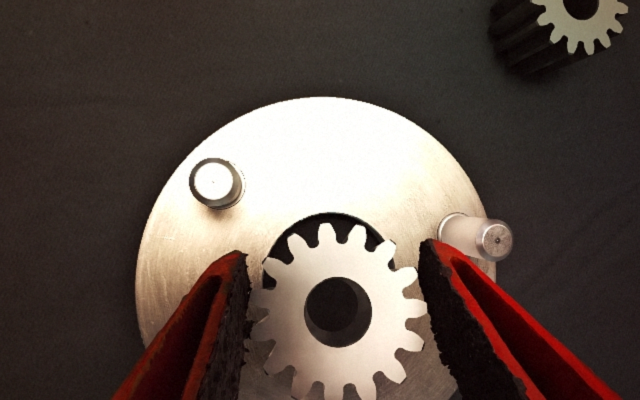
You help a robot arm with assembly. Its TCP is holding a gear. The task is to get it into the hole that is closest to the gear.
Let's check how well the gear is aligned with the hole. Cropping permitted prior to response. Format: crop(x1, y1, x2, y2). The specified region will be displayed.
crop(140, 90, 450, 400)
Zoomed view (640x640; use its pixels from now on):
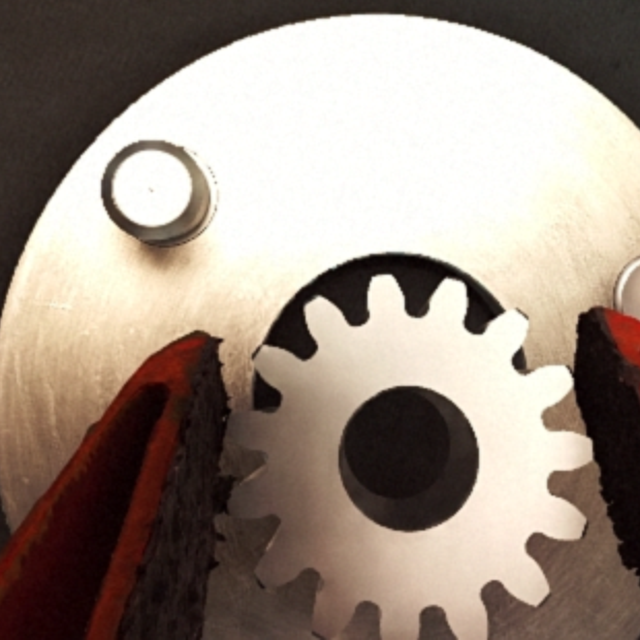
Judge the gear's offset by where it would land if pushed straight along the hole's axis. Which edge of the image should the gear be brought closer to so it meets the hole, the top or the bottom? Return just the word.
top
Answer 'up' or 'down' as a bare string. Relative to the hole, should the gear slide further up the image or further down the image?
up
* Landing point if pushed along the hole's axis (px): [362, 398]
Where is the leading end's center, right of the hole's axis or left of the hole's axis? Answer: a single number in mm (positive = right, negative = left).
-5.9
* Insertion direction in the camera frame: [-0.18, 0.00, 0.98]
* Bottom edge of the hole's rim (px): [394, 533]
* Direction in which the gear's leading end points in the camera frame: [-0.02, 0.20, 0.98]
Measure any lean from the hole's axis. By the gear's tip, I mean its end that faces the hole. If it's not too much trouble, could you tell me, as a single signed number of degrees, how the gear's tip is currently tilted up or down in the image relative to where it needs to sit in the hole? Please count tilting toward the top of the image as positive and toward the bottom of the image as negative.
-12°
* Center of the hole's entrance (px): [394, 393]
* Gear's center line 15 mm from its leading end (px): [403, 450]
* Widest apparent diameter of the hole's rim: 282 px
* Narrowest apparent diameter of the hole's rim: 267 px
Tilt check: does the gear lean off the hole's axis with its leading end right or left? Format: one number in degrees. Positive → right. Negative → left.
9
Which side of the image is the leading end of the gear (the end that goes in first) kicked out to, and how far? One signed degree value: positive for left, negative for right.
-9°
